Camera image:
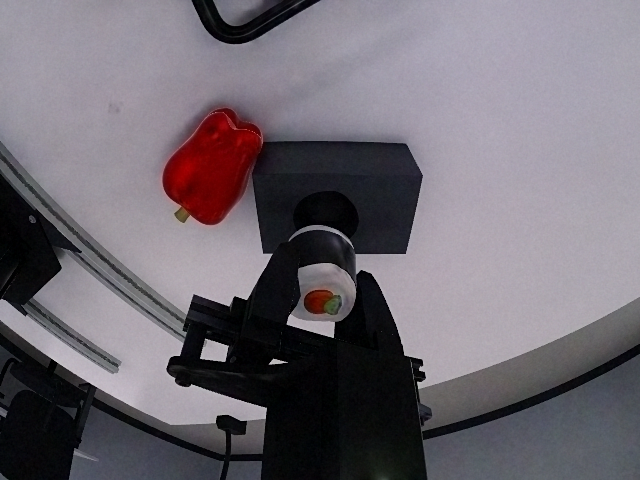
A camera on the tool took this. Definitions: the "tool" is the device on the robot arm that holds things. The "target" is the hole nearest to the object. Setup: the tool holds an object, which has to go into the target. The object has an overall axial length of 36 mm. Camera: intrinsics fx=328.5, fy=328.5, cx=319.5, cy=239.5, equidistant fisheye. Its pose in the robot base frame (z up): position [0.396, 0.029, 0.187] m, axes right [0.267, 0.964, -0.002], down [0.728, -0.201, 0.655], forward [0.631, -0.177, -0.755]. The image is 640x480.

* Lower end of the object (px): (320, 250)
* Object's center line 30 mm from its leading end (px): (320, 297)
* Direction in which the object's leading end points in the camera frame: [0.01, -0.65, 0.76]
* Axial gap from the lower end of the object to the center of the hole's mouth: 26.8 mm
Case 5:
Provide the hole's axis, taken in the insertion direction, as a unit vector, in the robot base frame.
[0.00, 0.00, -1.00]
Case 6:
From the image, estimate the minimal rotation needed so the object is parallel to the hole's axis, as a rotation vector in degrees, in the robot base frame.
[0, 0, 0]
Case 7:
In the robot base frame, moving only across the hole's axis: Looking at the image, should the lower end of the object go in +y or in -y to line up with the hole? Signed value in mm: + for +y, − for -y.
3.0
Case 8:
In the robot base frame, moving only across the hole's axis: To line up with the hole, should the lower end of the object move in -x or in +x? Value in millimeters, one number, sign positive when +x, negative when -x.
2.4
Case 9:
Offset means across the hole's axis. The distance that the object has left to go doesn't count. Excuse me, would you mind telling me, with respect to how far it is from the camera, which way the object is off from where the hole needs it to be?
Too near the camera
